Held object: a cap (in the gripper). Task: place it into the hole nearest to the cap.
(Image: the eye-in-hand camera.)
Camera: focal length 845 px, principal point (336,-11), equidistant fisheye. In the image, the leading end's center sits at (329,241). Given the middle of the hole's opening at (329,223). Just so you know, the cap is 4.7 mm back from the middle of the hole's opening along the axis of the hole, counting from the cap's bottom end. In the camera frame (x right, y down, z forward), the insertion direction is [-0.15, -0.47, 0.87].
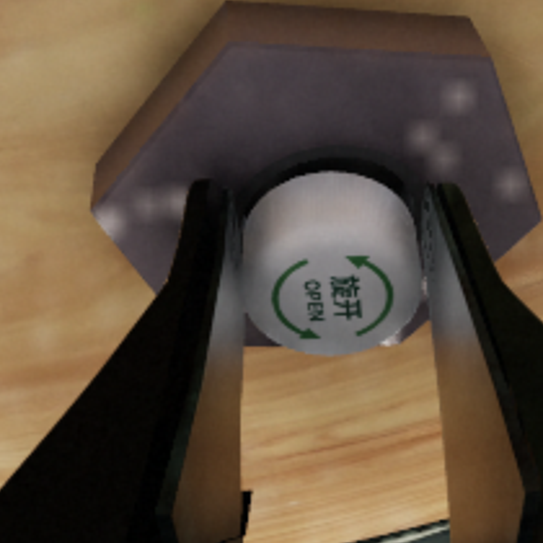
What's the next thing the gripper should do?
Tilt the cap's back end 5° to the right and 7° further from the camera, pivoting on its leading end. Shift the cap 0.5 mm to the right. Then push it straight in.
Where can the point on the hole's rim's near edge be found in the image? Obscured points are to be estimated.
(316,159)
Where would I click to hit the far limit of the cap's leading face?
(341,302)
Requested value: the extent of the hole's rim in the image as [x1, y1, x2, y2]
[242, 156, 414, 281]
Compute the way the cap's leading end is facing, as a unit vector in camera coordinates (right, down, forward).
[-0.04, -0.38, 0.93]
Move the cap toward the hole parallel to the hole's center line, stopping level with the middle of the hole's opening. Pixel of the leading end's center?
(325,223)
